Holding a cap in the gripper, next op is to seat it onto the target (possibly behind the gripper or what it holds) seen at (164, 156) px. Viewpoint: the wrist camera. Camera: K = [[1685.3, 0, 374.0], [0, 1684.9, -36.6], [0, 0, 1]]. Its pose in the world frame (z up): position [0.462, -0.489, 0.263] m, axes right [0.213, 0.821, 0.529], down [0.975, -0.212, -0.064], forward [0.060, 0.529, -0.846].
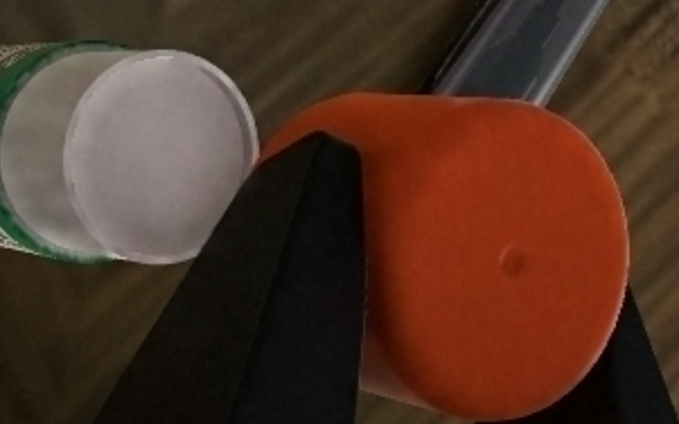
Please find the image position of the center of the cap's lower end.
(359, 236)

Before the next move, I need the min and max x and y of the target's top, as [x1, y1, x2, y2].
[63, 50, 258, 264]

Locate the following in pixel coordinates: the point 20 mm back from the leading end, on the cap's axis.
(489, 257)

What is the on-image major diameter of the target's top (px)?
216 px

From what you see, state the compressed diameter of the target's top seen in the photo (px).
194 px

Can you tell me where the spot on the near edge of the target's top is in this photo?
(63, 144)

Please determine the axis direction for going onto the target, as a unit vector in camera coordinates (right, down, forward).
[-0.53, 0.06, 0.85]

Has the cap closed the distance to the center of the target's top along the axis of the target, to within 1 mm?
No

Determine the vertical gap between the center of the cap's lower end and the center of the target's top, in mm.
34.5 mm

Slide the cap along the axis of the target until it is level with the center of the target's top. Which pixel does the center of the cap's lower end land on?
(192, 212)

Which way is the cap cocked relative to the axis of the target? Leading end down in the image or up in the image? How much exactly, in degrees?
Up, 1°

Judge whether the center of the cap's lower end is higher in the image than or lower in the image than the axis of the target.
Lower

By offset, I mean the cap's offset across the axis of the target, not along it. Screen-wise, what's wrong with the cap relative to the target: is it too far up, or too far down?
It's too far down on the screen.

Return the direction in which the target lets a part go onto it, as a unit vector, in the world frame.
[0.00, 0.00, -1.00]

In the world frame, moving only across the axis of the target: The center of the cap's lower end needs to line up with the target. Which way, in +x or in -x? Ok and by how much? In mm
-x, 6.8 mm

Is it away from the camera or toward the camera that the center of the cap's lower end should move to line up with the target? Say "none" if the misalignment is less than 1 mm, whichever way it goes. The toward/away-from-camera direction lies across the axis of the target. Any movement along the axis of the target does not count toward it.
Toward

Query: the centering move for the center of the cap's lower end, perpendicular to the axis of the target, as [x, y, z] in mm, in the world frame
[-6.8, -1.8, 0.0]
